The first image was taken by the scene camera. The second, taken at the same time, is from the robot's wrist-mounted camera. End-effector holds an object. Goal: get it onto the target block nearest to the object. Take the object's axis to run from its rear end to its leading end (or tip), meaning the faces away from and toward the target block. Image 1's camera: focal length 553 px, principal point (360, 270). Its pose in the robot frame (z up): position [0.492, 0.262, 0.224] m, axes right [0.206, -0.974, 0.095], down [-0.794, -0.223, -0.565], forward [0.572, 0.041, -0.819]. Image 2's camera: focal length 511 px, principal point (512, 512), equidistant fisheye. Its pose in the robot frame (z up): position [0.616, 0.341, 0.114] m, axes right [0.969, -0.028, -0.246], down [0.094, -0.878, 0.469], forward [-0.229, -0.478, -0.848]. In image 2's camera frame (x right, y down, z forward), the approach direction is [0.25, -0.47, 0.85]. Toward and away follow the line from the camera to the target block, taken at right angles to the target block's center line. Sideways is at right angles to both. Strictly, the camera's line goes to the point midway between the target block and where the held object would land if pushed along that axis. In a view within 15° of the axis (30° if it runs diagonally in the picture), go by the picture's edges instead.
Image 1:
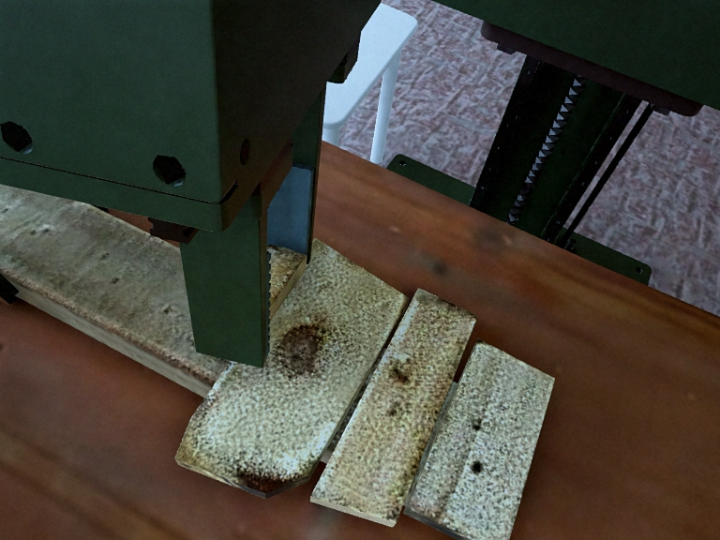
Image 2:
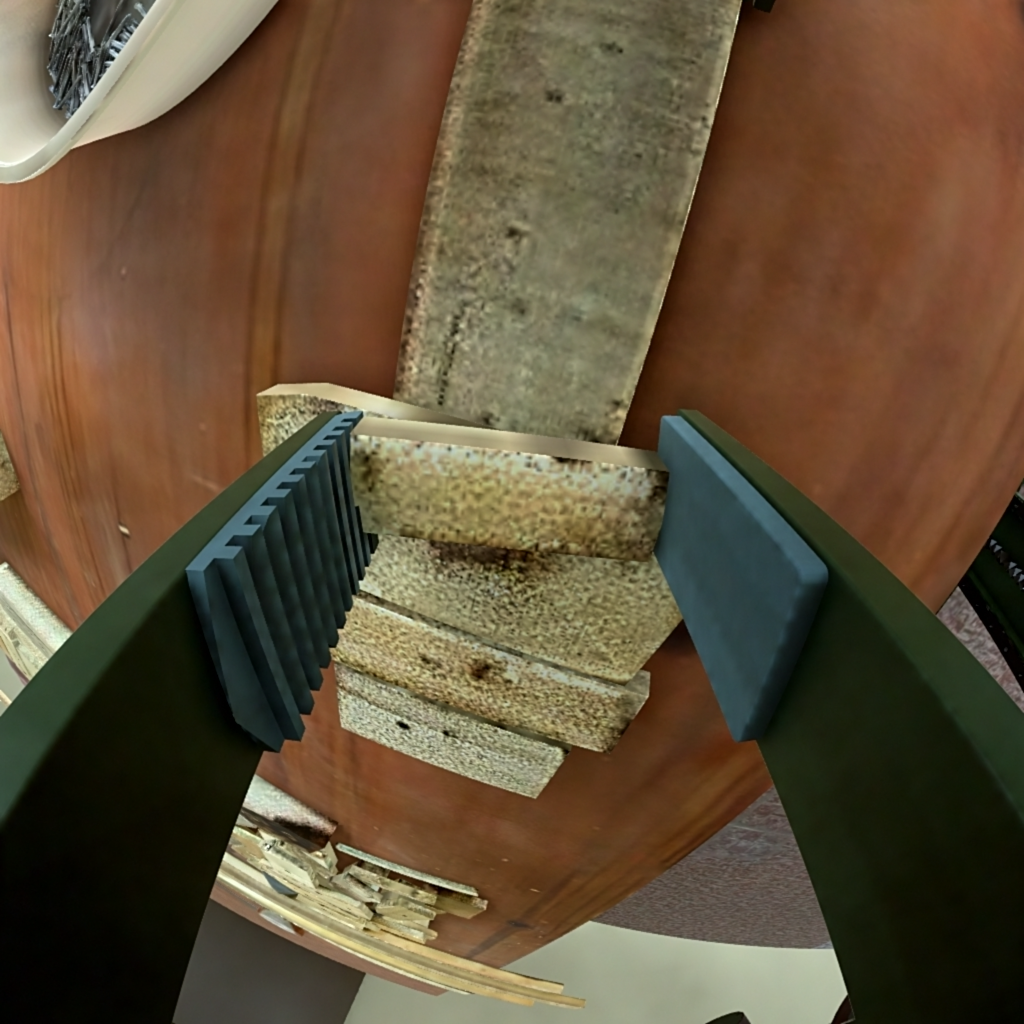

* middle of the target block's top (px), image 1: (302, 357)
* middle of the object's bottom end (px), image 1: (260, 301)
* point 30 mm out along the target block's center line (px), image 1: (302, 319)
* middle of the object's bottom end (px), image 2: (509, 478)
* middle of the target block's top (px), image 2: (459, 542)
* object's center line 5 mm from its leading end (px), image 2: (509, 491)
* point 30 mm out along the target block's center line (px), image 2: (400, 636)
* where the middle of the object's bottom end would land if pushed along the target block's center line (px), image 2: (523, 455)
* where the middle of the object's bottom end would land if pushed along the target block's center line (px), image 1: (261, 315)
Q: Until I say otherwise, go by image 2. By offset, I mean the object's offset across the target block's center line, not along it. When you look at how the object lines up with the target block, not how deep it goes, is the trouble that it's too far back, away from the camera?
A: No
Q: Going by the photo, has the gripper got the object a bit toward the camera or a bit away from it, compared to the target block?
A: A bit toward the camera, 24.8 mm.
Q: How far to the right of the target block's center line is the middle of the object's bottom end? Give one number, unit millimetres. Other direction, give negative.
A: 1.5
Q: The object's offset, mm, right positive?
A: 1.5 mm
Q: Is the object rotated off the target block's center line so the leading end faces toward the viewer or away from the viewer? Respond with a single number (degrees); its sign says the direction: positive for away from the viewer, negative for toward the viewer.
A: 8
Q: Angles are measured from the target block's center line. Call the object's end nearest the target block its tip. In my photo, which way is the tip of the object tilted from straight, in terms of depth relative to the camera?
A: Away from the camera
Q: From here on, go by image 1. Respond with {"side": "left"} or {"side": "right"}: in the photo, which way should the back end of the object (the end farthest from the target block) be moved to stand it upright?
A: {"side": "left"}
